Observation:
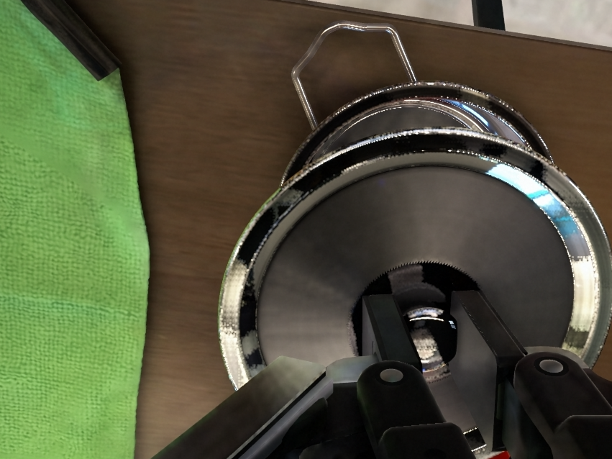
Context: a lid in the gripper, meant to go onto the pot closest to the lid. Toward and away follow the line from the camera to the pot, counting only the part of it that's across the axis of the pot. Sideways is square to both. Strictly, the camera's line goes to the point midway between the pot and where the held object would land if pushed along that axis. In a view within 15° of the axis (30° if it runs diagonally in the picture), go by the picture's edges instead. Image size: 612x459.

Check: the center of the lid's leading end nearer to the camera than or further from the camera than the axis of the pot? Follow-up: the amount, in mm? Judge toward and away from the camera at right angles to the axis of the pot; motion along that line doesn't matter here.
Nearer, 10.9 mm
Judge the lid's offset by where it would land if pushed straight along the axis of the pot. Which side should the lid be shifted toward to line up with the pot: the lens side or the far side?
the far side
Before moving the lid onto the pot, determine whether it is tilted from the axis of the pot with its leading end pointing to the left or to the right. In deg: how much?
Left, 1°
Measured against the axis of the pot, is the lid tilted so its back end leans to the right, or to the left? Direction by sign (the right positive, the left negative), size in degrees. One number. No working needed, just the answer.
1
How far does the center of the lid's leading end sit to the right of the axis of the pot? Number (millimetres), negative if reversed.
-10.5
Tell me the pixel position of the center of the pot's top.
(418, 228)
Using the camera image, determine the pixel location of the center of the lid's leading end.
(415, 317)
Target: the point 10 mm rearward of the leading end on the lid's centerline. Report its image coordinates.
(424, 338)
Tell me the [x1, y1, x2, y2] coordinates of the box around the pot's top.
[273, 81, 561, 350]
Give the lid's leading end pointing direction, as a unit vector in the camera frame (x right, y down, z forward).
[-0.06, -0.43, 0.90]
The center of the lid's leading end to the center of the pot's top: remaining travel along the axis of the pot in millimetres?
69.2 mm
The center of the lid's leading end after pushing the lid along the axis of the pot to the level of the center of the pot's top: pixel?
(378, 213)
